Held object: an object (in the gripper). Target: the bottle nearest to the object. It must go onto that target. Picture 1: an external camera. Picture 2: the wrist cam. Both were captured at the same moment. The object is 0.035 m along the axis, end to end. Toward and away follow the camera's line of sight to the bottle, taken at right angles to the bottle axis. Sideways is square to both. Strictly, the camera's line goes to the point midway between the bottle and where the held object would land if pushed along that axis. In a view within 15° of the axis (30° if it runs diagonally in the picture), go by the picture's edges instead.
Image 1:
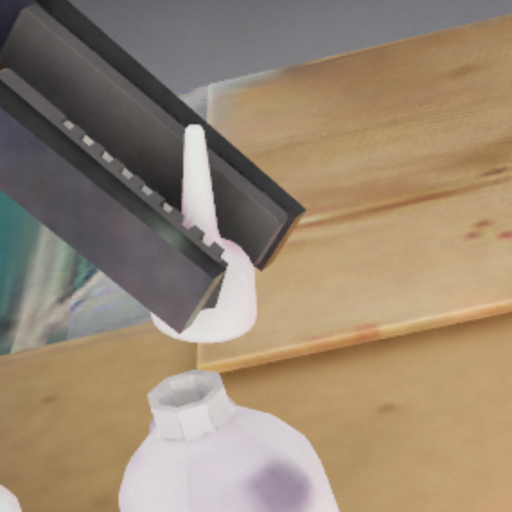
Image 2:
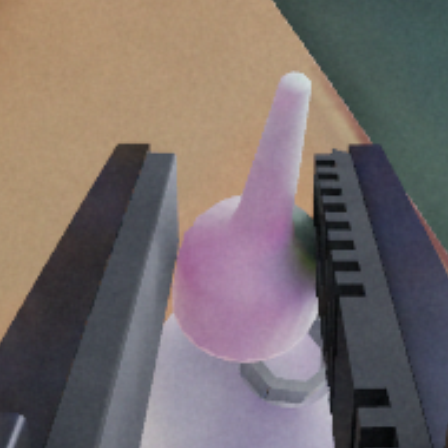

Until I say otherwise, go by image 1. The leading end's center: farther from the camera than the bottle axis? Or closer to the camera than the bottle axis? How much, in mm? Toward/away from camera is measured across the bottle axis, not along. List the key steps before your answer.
Image 1: leading end at [204, 318], bottle at [185, 390]
Image 2: leading end at [242, 304], bottle at [293, 344]
Let g be the gap along the axis, d the offset away from image 1's camera, and s the offset to the right in image 1
s ≈ 5.9 mm
In image 1 it looks 9.9 mm out along the axis: 0.89 g + 0.46 d = 9.9
In image 2 it looks 1.2 mm out along the axis: 0.34 g - 0.85 d + 0.4 s = 1.2
Solving: g = 8.6 mm, d = 4.8 mm
Answer: Farther, 4.8 mm
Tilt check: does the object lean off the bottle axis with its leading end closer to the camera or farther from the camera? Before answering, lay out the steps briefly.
If it were straight, the object would be seen about 64° from end-on
It's seen about 55° from end-on
Its rear end leans 64 - 55 = 9° closer to the camera, so its leading end points farther from the camera
Answer: Farther
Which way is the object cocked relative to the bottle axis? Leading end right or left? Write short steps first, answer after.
Leading end at [204, 318]
30 mm back along its center line: [197, 154]
If it were straight, that would be at [156, 147]
The difference has a component of 37.2 px right
At about 6.61 px/mm, that's 37.2 / 6.61 = 5.6 mm
Its rear end leans asin(5.6 / 30) = 11° that way, so its leading end points left
Answer: Left
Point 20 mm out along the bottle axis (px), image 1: [153, 278]
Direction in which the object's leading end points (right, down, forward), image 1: [0.03, 0.83, 0.56]
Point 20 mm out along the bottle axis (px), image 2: [324, 287]
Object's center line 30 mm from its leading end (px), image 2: [282, 118]
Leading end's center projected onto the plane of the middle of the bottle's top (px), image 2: [234, 328]
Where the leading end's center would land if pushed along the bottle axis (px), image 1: [217, 366]
